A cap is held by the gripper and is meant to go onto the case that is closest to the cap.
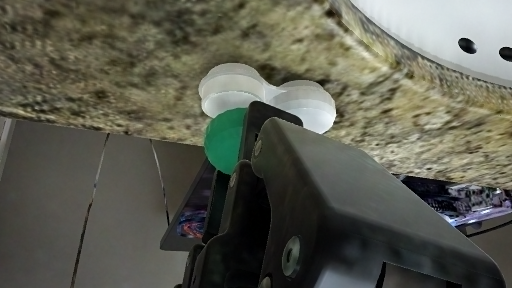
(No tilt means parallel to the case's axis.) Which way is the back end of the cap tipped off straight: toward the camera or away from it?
The back end is tipped toward the camera.
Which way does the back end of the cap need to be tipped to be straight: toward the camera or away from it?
The back end needs to be tipped away from the camera.
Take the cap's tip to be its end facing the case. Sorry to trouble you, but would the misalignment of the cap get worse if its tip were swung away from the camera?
Yes
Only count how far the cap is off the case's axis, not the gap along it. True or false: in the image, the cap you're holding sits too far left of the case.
False
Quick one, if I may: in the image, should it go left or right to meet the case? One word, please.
left
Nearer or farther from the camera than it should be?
nearer
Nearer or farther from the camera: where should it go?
farther
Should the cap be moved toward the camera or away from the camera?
away from the camera
